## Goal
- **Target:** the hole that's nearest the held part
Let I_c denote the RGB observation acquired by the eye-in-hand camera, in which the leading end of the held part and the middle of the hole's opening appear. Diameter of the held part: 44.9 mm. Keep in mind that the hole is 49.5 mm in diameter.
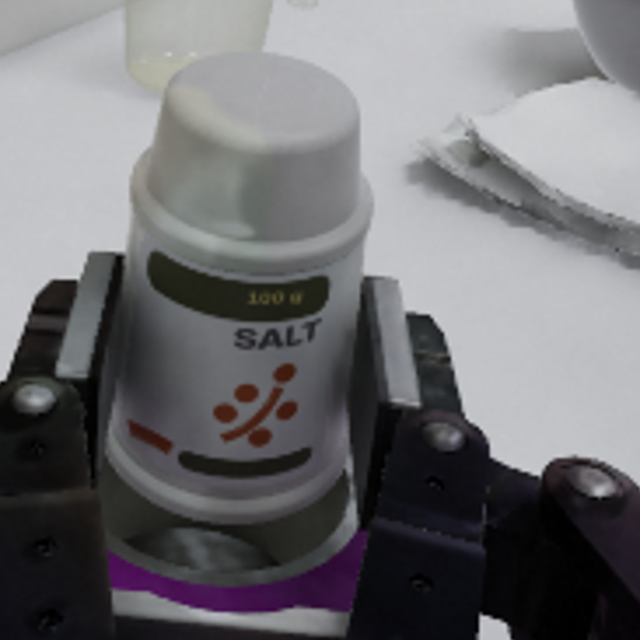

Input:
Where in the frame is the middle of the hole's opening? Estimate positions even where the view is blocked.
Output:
[212, 468]
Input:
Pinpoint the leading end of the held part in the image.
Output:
[224, 425]
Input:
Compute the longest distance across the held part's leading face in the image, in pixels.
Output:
254
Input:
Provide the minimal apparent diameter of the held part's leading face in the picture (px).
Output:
183
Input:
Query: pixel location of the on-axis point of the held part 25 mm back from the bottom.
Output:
[237, 313]
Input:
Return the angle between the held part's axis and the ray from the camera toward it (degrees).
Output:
46
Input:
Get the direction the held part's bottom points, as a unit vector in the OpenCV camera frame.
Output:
[-0.08, 0.89, 0.45]
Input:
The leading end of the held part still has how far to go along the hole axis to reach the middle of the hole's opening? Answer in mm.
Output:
9.3 mm
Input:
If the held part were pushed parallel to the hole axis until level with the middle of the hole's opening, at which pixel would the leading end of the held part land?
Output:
[218, 469]
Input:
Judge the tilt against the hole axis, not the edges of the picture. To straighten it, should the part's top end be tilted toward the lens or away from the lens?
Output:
Away from the lens, 8 degrees.
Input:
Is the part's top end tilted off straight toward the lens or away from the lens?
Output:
Toward the lens, 8 degrees.
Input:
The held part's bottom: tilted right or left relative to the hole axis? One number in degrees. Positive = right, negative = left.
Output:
0
